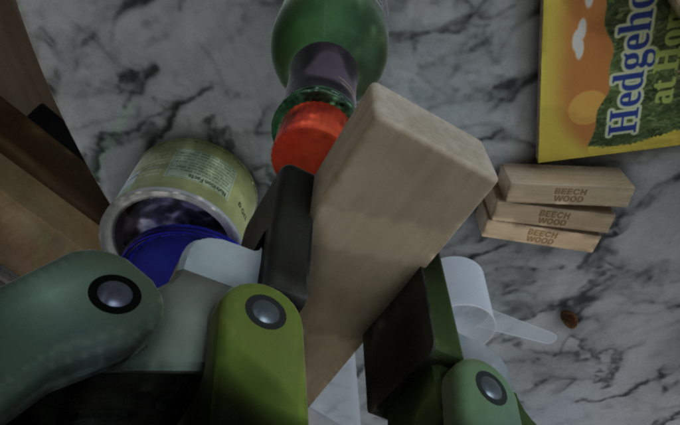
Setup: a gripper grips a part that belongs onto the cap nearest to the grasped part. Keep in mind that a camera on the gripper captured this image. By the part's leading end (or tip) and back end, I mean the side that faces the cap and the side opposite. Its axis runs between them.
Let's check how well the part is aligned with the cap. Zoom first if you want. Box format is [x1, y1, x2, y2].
[110, 0, 520, 410]
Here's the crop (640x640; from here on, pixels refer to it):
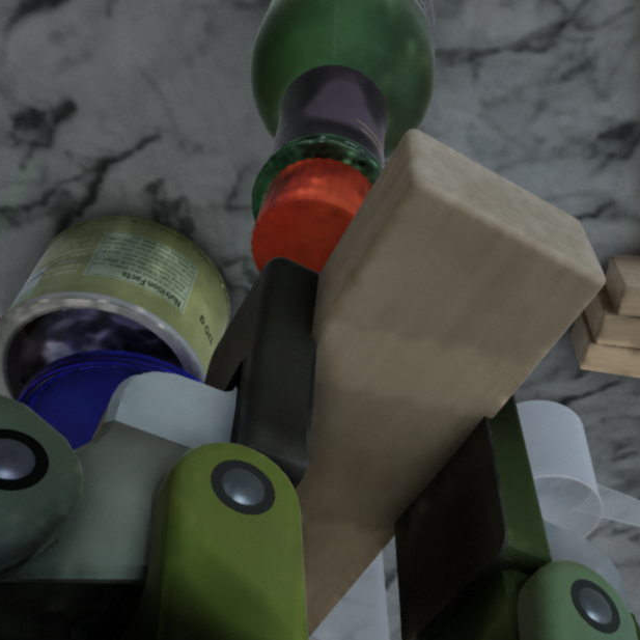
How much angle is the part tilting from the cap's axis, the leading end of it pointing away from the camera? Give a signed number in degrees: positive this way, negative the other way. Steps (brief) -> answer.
If it were straight, the part would be seen about 40° from end-on
It's seen about 38° from end-on
Its back end leans 40 - 38 = 2° towards the camera, so its leading end points away from the camera
Answer: 2
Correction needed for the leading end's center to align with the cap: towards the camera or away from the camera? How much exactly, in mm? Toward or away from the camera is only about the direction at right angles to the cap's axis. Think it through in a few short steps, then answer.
Leading end at [348, 386], cap at [313, 254]
Gap along the axis ≈ 39.6 mm
Pushed straight on, it lands at [359, 242]
Its miss has a component of 16.6 px towards the camera
Scale that way ≈ 4.82 px/mm
Offset = 16.6 / 4.82 = 3.4 mm
Answer: 3.4 mm away
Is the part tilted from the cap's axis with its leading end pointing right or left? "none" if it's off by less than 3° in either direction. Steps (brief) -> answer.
Leading end at [348, 386]
10 mm back along its center line: [347, 434]
If it were straight, that would be at [345, 435]
The difference has a component of 2.6 px right
At about 7.6 px/mm, that's 2.6 / 7.6 = 0.3 mm
Its back end leans asin(0.3 / 10) = 2° that way, so its leading end points left
Answer: none
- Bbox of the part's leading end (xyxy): [164, 122, 583, 571]
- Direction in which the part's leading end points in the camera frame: [0.00, -0.57, 0.82]
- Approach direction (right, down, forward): [0.04, -0.59, 0.80]
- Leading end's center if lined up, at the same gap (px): [292, 399]
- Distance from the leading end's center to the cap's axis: 8.5 mm
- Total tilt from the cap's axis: 3°
